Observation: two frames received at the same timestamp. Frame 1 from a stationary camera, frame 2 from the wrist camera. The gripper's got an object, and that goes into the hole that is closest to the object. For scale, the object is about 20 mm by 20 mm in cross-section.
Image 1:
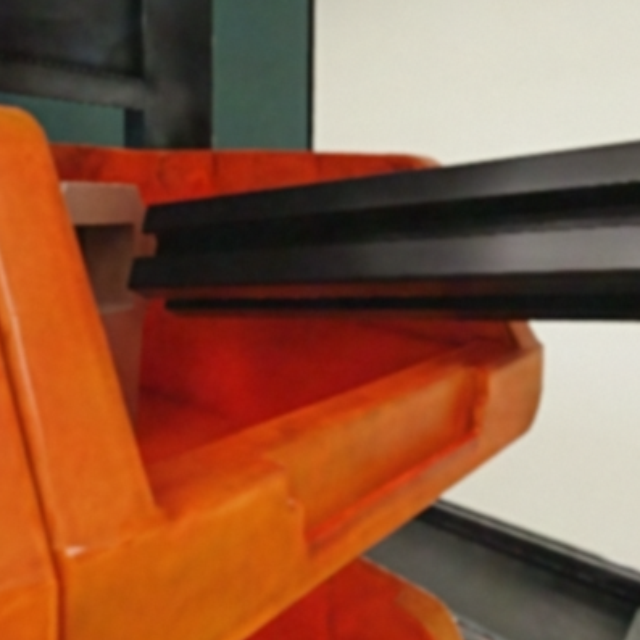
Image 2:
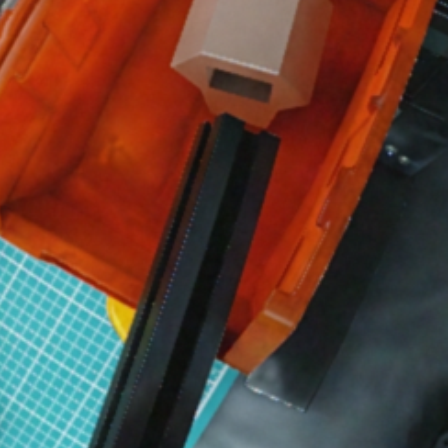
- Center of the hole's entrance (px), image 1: (103, 268)
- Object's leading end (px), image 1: (164, 262)
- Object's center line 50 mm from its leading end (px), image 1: (384, 249)
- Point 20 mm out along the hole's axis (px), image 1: (170, 275)
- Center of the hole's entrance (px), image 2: (238, 85)
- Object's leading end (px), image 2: (238, 131)
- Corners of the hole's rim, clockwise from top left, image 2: (205, 65), (273, 84), (269, 104), (208, 87)
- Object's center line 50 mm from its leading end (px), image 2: (188, 290)
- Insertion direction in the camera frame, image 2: [0.31, -0.91, 0.26]
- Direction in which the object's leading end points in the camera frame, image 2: [0.31, -0.88, 0.36]
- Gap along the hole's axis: 14.8 mm
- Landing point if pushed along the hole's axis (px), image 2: (252, 87)
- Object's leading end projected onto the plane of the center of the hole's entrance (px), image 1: (116, 258)
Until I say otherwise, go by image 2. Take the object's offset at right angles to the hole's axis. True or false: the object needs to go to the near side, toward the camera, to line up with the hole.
False
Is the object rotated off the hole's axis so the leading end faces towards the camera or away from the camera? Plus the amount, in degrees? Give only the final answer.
Away, 6°
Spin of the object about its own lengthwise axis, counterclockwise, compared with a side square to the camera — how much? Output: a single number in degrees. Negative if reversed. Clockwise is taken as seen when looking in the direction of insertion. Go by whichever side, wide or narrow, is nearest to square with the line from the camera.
-23
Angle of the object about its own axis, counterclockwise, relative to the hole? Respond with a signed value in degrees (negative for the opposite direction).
-27
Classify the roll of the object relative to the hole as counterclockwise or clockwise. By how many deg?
Clockwise, 27°
